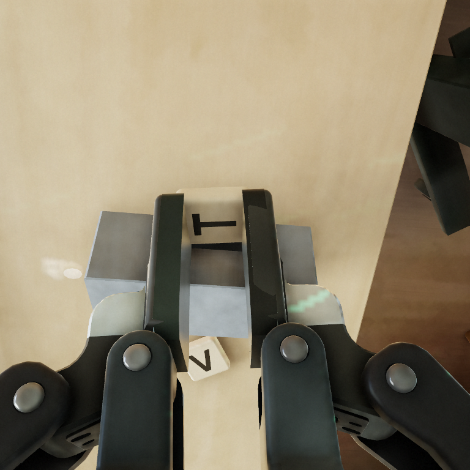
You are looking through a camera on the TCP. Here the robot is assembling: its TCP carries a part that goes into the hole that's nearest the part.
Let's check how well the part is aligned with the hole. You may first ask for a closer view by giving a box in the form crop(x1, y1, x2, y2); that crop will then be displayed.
crop(130, 170, 290, 330)
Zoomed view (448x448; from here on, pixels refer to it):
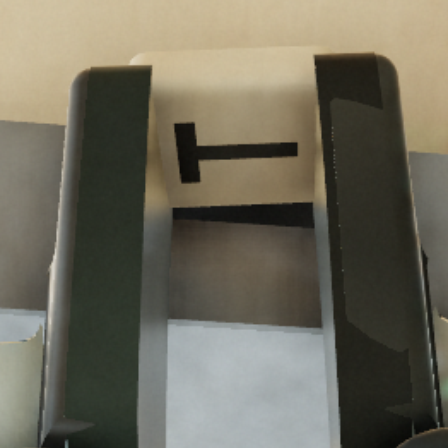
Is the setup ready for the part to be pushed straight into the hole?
Not yet. Swing the part's tail end 7° to the right, pivoting on its leading end. Roll it 3° clockwise, as seen from its tail end. Shift the part 1.4 mm to the left and 4.5 mm further from the camera. Then push it straight in.
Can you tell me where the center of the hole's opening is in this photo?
(226, 195)
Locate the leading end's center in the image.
(241, 192)
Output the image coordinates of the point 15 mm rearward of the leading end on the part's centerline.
(235, 93)
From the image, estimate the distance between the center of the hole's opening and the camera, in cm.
13.4 cm
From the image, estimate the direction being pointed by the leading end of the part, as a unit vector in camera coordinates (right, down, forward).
[0.00, 0.60, 0.80]
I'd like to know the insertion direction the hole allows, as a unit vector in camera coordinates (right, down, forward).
[-0.11, 0.60, 0.79]
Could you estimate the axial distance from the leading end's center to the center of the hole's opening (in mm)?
6.9 mm
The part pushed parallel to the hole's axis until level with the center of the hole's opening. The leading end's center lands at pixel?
(235, 231)
